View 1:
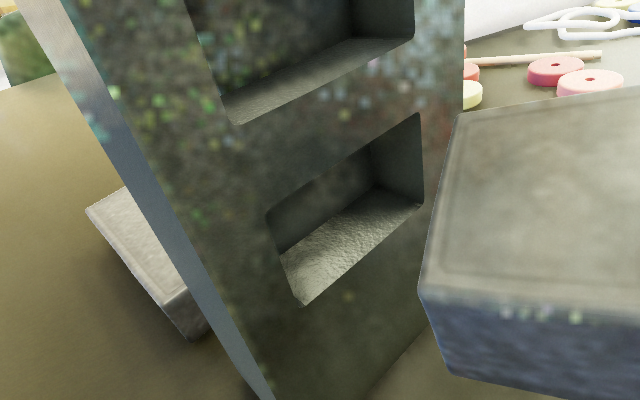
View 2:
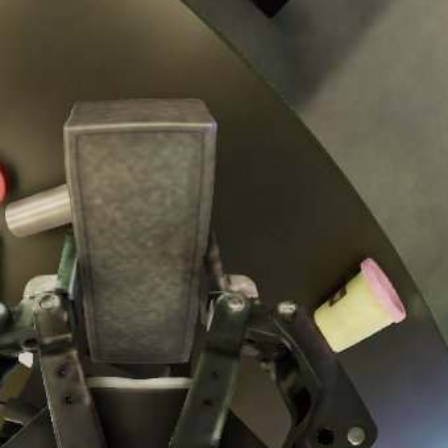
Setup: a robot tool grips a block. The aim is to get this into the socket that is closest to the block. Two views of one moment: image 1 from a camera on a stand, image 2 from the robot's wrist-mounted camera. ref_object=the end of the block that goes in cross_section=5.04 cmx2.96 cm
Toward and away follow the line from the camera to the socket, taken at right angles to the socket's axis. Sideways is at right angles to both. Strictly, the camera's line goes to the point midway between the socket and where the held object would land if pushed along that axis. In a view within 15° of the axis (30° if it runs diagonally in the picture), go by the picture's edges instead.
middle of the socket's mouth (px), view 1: [361, 207]
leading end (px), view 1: [448, 232]
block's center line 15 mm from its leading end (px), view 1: [528, 233]
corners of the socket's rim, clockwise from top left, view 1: [261, 212], [419, 108], [425, 203], [299, 312]
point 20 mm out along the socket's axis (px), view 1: [428, 237]
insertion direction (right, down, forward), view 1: [-0.66, -0.32, 0.68]
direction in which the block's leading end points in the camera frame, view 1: [-0.85, 0.04, 0.53]
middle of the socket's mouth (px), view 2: [128, 368]
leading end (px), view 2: [139, 343]
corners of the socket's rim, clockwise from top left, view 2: [93, 332], [170, 365], [165, 404], [78, 369]
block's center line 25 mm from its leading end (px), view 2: [140, 312]
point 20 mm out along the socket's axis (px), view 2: [142, 347]
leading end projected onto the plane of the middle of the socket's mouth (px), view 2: [123, 367]
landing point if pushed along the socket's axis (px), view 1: [369, 199]

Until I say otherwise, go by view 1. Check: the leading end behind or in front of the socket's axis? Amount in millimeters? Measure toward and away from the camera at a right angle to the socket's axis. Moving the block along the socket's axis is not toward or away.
1.6 mm behind

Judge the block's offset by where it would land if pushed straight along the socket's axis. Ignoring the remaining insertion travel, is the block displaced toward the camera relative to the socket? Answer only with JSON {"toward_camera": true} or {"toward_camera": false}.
{"toward_camera": false}

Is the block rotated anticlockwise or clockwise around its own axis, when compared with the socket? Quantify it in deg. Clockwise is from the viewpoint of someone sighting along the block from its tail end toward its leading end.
10° anticlockwise

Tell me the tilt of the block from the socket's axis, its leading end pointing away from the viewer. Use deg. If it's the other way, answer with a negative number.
-9

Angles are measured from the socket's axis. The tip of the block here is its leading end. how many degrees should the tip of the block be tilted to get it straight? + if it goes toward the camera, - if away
-9°

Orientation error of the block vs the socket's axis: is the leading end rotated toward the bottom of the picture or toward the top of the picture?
down

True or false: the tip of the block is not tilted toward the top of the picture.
True

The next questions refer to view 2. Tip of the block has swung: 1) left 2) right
2

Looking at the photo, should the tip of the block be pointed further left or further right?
It should be pointed further left.
